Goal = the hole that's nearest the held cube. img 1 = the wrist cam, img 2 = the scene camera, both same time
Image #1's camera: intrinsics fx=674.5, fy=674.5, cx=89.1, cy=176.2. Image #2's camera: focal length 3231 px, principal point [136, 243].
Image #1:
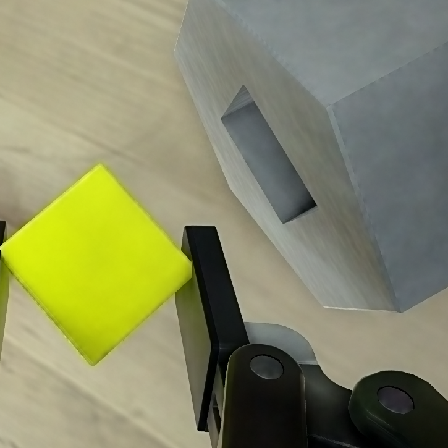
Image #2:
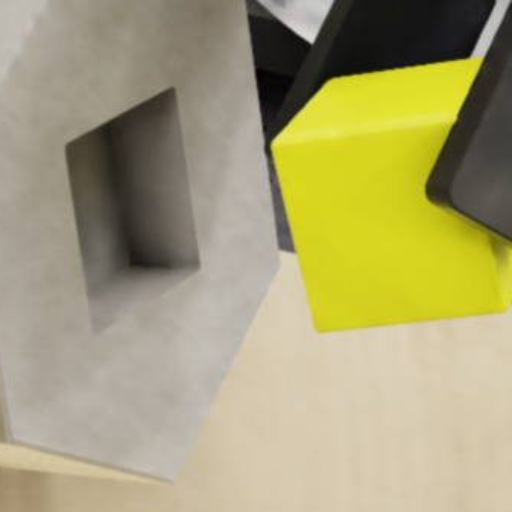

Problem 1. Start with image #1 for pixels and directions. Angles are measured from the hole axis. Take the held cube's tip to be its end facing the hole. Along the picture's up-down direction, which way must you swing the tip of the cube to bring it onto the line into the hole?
Downward
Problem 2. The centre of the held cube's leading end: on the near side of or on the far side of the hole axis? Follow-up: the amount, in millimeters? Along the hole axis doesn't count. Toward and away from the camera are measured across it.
2 mm to the near side
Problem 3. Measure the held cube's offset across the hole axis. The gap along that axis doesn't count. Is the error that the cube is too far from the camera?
No
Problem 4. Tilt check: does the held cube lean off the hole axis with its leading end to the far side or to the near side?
far side
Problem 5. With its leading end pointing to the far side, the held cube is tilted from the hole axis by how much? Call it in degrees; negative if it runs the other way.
6
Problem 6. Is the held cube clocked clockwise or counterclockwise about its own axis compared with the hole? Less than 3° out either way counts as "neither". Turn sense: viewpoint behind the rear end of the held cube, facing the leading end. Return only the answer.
neither
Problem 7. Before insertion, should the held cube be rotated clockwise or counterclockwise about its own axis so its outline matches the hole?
clockwise
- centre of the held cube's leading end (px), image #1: [142, 227]
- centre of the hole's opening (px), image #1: [264, 159]
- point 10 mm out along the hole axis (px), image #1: [226, 179]
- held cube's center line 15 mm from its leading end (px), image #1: [91, 271]
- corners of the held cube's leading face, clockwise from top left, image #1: [100, 160], [200, 270], [177, 284], [95, 192]
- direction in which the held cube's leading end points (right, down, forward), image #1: [0.75, -0.63, 0.19]
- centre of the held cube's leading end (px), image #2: [321, 204]
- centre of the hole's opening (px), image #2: [134, 209]
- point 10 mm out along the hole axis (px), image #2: [190, 212]
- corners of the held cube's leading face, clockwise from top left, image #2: [328, 77], [371, 261], [314, 336], [267, 142]
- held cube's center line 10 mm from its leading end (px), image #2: [386, 195]
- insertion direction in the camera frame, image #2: [-0.83, -0.05, 0.55]
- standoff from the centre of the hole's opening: 33 mm
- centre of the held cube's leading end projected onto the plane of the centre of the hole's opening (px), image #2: [134, 195]
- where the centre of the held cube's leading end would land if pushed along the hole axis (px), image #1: [267, 159]
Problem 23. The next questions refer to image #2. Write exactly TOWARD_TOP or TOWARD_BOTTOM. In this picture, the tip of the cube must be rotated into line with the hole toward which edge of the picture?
TOWARD_TOP
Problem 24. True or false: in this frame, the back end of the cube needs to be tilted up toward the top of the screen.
False
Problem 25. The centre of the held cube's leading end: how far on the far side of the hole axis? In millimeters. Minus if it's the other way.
0
